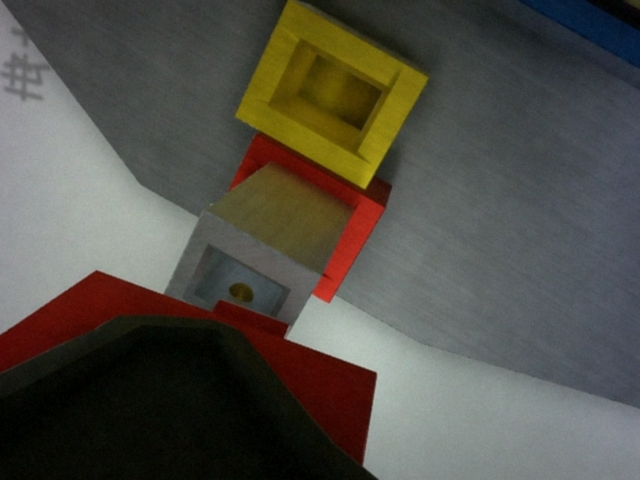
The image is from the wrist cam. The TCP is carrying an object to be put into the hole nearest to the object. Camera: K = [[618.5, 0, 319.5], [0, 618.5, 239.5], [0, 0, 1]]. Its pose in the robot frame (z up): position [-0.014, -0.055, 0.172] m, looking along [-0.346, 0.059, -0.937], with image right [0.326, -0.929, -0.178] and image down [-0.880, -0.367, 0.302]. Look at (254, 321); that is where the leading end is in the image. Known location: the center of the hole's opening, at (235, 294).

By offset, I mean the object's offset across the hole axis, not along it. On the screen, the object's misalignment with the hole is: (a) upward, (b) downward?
(b) downward
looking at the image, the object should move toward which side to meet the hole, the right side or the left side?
the left side
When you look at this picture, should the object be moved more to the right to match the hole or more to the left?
left
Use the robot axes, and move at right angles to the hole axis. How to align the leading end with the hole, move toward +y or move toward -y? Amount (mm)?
4.6 mm +y
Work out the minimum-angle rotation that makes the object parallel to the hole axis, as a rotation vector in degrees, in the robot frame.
[-1, -1, 0]
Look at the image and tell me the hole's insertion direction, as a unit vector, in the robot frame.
[0.00, 0.00, -1.00]
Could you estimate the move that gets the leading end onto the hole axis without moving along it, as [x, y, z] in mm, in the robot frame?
[3.0, 4.6, 0.0]
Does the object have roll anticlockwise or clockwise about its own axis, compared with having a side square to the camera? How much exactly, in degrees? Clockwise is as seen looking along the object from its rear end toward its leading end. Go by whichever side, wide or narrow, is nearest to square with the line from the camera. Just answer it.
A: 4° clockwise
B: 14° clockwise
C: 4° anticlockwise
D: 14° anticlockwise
D
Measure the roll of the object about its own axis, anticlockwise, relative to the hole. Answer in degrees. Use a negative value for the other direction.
11
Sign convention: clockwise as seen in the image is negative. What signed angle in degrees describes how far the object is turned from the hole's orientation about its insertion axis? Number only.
11
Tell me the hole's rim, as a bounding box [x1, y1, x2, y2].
[185, 247, 286, 339]
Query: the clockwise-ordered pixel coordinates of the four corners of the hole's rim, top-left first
(210, 247), (286, 291), (259, 339), (185, 297)
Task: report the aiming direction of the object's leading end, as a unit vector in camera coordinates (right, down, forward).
[0.17, -0.30, 0.94]
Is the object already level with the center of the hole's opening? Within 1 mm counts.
Yes
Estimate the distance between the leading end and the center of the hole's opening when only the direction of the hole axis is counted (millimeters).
0.6
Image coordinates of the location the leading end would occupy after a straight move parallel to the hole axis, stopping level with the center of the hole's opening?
(255, 320)
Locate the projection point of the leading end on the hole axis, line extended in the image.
(234, 295)
